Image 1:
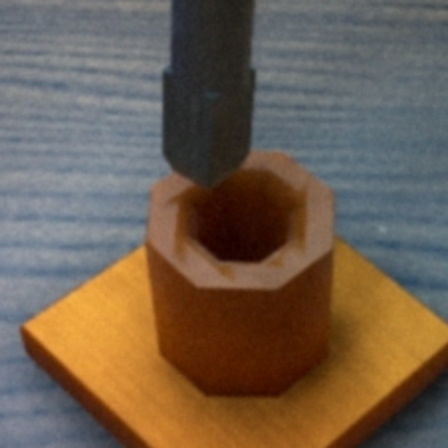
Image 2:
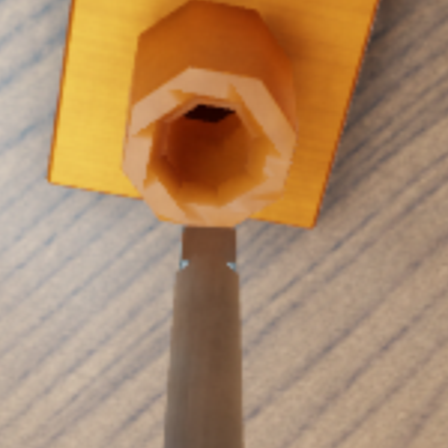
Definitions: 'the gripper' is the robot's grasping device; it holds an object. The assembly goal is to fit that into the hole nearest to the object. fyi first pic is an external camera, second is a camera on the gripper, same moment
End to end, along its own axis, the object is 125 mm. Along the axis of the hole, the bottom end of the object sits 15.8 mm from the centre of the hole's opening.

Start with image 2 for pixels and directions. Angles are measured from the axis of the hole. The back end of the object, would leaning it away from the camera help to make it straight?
Yes
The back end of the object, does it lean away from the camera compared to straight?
No
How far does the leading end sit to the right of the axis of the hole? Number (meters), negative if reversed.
0.0000
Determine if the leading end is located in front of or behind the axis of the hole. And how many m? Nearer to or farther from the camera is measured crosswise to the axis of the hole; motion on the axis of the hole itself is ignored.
Behind, 0.0072 m
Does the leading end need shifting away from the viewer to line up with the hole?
No
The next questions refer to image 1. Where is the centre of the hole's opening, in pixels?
x=242, y=215
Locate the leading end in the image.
x=205, y=170
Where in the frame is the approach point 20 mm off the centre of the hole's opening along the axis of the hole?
x=239, y=115
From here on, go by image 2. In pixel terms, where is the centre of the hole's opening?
x=208, y=152
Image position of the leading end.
x=207, y=245
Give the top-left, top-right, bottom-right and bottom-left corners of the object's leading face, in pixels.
x=185, y=221, x=232, y=223, x=229, y=267, x=183, y=266
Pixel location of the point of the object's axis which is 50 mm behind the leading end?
x=204, y=402
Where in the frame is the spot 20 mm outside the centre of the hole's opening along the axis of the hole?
x=208, y=215
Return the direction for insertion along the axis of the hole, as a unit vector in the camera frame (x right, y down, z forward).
[0.04, -0.66, 0.75]
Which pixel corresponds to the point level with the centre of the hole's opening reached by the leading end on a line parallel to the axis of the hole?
x=208, y=195
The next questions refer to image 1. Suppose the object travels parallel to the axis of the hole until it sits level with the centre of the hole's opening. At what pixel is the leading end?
x=210, y=247
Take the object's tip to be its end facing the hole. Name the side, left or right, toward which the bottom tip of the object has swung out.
left
